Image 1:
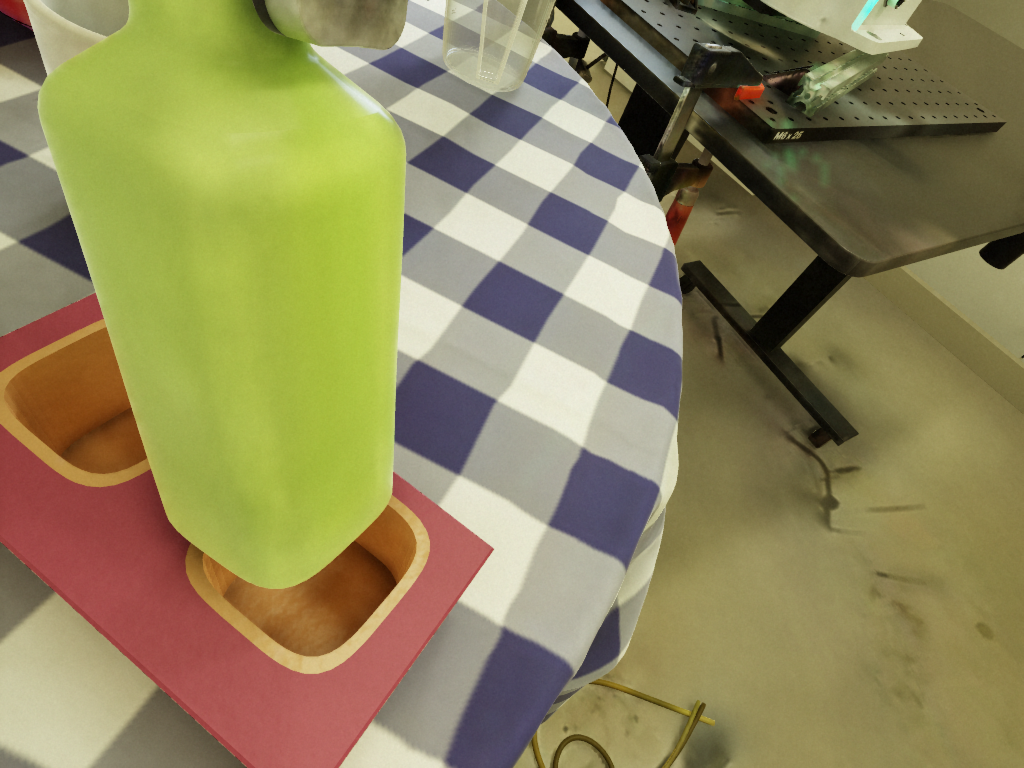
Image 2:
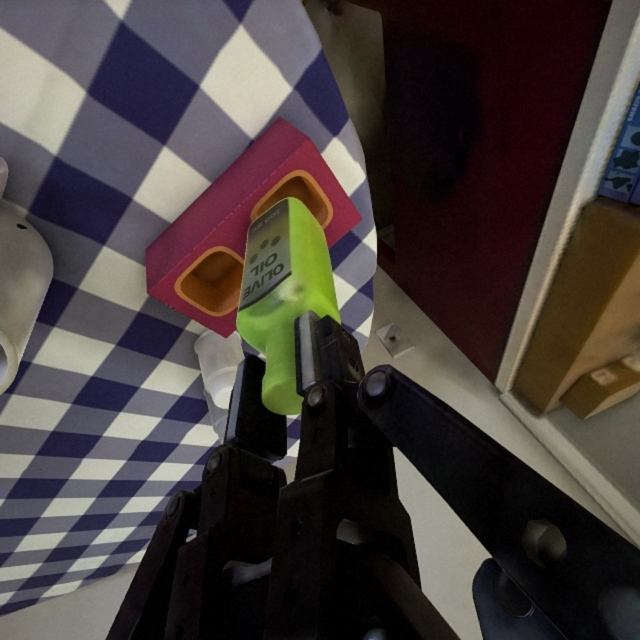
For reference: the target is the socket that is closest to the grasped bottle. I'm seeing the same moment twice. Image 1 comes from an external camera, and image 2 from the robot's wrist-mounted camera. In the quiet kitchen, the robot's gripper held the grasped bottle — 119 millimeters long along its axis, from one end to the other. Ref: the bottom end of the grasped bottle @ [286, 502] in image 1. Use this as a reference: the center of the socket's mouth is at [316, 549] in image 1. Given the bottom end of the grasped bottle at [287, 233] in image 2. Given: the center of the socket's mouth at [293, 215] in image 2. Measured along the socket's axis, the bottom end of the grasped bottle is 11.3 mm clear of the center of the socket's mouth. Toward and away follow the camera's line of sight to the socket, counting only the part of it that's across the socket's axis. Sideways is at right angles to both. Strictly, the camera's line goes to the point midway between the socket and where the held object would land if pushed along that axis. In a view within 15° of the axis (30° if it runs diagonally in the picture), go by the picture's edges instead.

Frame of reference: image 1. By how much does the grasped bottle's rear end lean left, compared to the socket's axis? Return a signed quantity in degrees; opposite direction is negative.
3
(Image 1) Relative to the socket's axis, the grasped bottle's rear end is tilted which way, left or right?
left
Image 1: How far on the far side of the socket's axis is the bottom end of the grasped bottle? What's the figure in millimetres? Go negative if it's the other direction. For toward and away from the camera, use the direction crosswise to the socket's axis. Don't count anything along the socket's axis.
7.6
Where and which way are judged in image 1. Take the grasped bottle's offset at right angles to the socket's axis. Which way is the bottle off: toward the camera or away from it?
Away from the camera, 7.6 mm.
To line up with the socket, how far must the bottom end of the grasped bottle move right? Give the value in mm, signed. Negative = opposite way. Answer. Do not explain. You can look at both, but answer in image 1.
6.5
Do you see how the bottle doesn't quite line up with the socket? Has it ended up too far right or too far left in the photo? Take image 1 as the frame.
It's ended up too far left.
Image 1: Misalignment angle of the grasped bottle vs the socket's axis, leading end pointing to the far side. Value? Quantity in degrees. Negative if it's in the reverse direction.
-15
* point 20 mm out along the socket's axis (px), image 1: [317, 514]
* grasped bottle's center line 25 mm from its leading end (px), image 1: [276, 422]
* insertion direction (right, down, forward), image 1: [-0.28, 0.59, 0.76]
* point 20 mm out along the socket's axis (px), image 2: [304, 229]
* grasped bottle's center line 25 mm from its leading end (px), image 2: [289, 255]
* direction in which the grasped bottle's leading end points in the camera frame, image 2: [-0.12, -0.68, 0.72]
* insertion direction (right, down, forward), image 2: [-0.38, -0.63, 0.68]
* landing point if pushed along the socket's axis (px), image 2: [281, 225]
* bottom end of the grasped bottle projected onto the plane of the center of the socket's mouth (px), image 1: [287, 521]
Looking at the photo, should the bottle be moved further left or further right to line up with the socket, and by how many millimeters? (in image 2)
Further right, 10.0 mm
